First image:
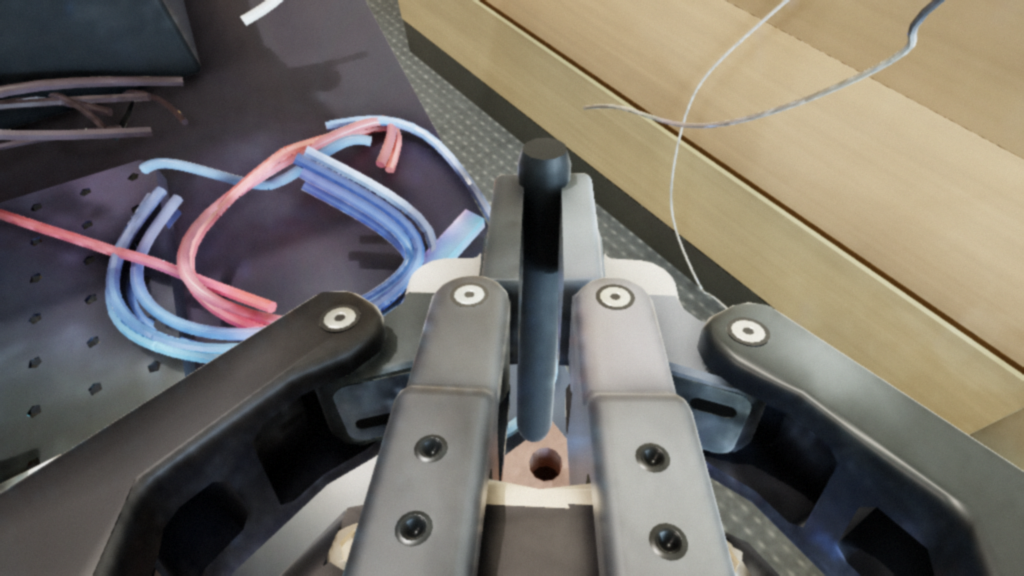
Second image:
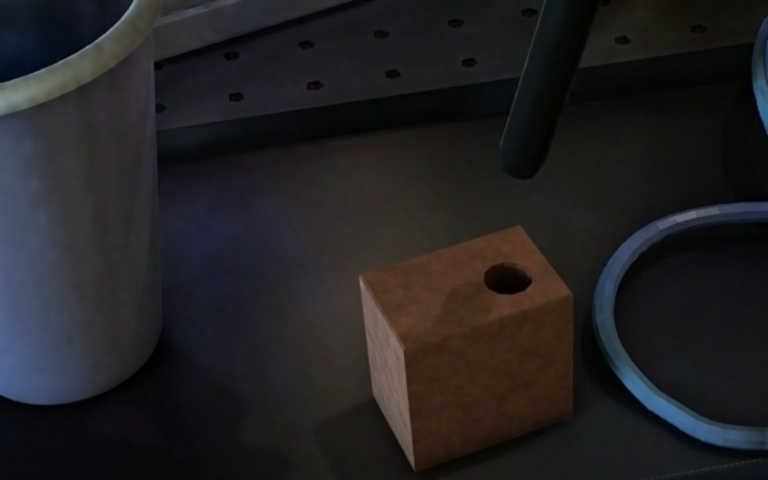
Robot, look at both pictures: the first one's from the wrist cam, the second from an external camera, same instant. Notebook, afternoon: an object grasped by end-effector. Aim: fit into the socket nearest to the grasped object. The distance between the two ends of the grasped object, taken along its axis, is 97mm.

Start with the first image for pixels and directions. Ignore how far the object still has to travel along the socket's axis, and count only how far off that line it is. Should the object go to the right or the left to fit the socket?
It should go to the right.
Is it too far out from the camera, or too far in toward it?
Too far out from the camera, 2 mm.
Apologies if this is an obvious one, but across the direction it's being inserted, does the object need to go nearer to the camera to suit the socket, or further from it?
nearer
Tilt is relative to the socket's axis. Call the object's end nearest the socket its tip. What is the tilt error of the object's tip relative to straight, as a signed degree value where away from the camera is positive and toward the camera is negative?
-15.6°
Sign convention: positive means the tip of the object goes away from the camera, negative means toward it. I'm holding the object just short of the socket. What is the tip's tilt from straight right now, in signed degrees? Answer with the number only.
-15.6
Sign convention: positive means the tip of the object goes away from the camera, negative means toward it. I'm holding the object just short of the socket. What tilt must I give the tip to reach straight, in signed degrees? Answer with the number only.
15.6
